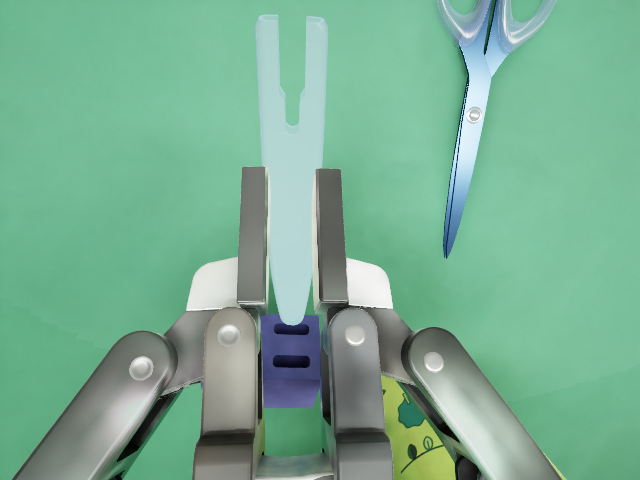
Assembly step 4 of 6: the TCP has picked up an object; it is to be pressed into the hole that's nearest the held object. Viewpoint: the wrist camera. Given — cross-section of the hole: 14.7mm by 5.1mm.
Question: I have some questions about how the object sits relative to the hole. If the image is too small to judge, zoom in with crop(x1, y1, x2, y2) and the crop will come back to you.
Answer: crop(220, 230, 360, 370)
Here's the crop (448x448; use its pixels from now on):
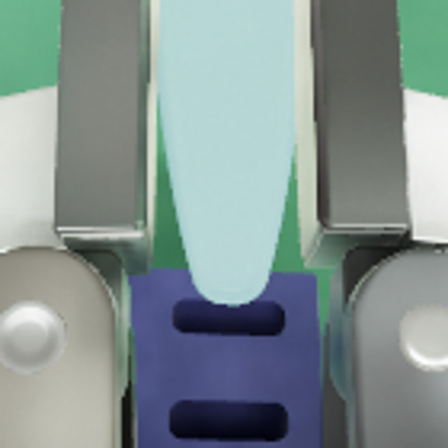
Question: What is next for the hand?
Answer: Tilt the object's back end 6° right and 4° to the near side, pivoting on its leading end. Roll it 3° counterclockwise, as seen from its back end. Shift the object 2.3 mm to the near side. Then push it straight in.
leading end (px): (230, 299)
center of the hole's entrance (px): (229, 317)
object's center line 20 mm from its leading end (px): (230, 200)
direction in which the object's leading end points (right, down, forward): [-0.05, 0.74, 0.67]
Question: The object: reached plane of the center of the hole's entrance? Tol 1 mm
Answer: yes
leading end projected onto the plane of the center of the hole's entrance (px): (230, 301)
